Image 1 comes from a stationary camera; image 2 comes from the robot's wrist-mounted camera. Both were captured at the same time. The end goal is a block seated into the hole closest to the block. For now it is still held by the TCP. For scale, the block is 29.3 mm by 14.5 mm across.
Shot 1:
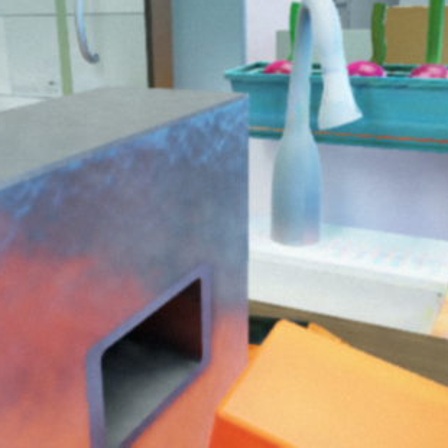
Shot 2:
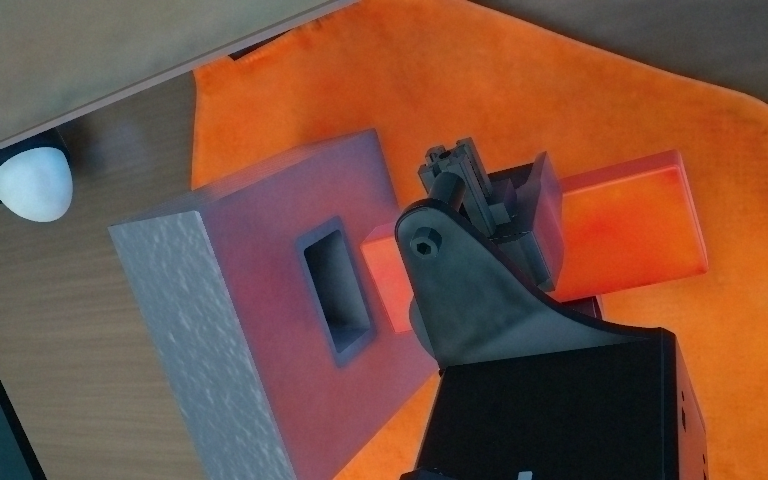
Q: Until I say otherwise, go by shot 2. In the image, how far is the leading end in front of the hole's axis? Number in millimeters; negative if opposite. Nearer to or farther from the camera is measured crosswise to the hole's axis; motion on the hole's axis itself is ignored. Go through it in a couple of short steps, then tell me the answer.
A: Shot 2: leading end at (383, 280), hole at (338, 290)
Shot 1: leading end at (241, 391), hole at (158, 358)
Let g be the gap along the axis, d the offset away from shot 2's camera, and s the offset downward in shot 2
s ≈ -1.7 mm
In shot 2 it looks 13.3 mm out along the axis: 0.77 g + 0.64 d = 13.3
In shot 1 it looks 1.4 mm across the axis (down is positive): 0.97 d + 0.24 s = 1.4
Solving: g = 15.7 mm, d = 1.9 mm
Final answer: -1.9
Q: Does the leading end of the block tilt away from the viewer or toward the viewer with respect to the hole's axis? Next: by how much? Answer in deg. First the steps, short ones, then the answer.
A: If it were straight, the block would be seen about 54° from end-on
It's seen about 65° from end-on
Its back end leans 65 - 54 = 11° away from the viewer, so its leading end points toward the viewer
Final answer: 11° toward
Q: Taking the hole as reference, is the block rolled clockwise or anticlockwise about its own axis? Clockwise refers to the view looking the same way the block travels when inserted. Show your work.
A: Across its leading end, its midline runs from (366, 235) to (401, 324)
Matched to the hole, that would run from (367, 234) to (400, 326)
So it's rolled about 3° anticlockwise
Final answer: anticlockwise
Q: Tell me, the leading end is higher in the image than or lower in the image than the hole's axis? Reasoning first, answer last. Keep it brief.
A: Leading end at (383, 280), hole at (338, 290)
Gap along the axis ≈ 15.7 mm
Pushed straight in, it lands at (342, 284)
Its miss has a component of 5.7 px toward the top of the picture
Scale that way ≈ 3.32 px/mm
Offset = 5.7 / 3.32 = 1.7 mm
Final answer: higher
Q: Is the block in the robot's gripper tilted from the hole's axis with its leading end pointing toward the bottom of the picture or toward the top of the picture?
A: down
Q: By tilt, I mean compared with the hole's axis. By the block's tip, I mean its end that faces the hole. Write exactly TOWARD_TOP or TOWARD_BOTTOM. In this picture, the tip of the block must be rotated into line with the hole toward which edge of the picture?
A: TOWARD_TOP
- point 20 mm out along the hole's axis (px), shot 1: (263, 388)
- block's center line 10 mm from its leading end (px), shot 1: (298, 417)
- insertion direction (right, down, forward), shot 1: [-0.85, -0.12, 0.52]
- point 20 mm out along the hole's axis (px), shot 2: (392, 286)
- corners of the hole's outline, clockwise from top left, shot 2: (302, 250), (339, 227), (371, 327), (337, 355)
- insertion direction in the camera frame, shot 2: [-0.81, 0.10, 0.58]
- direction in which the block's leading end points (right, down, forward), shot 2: [-0.89, 0.22, 0.41]
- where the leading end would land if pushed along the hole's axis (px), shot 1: (161, 367)
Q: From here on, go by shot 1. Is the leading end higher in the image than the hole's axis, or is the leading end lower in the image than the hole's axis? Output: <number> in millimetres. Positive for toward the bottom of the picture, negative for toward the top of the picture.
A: 1.4
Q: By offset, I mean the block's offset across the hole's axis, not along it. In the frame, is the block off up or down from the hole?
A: down
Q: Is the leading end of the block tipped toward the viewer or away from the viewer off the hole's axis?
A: toward
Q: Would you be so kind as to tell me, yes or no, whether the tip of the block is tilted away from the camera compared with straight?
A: No
